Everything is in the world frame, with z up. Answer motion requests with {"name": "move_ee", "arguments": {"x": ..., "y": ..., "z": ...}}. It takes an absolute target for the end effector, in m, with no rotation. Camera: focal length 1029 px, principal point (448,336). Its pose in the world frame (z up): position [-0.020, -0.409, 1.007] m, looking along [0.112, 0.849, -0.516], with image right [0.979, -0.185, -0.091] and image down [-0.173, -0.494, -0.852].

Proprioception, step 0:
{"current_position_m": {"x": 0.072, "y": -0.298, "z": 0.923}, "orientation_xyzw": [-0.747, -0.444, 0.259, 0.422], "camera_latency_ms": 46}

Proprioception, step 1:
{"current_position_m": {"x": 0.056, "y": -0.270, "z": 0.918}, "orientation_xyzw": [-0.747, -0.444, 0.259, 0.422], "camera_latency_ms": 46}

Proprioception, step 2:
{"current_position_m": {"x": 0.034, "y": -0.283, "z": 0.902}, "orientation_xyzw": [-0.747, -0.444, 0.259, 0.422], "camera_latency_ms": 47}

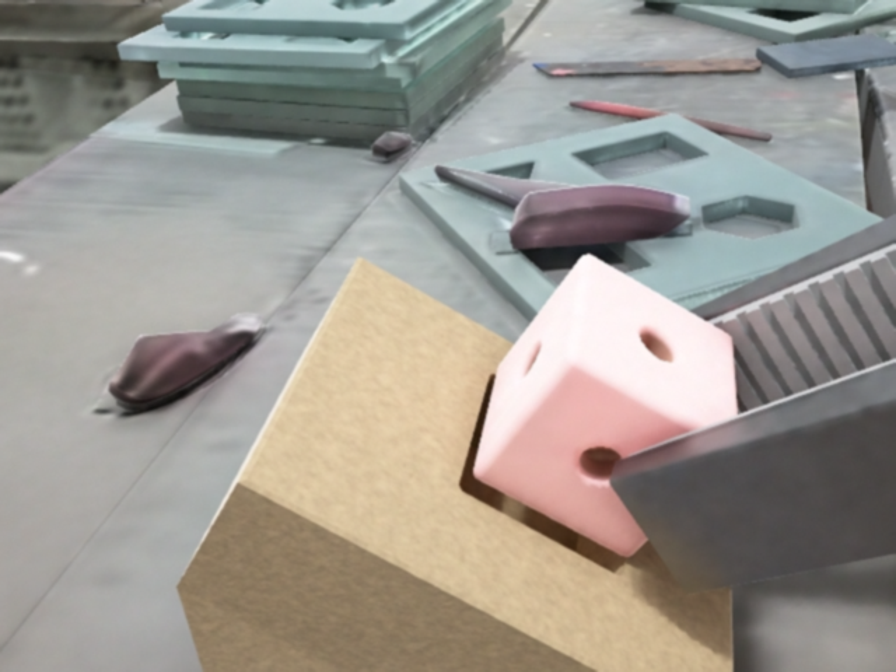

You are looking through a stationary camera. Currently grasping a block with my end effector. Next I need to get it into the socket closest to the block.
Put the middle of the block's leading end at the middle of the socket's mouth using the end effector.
{"name": "move_ee", "arguments": {"x": 0.032, "y": -0.285, "z": 0.902}}

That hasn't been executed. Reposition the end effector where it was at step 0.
{"name": "move_ee", "arguments": {"x": 0.072, "y": -0.298, "z": 0.923}}
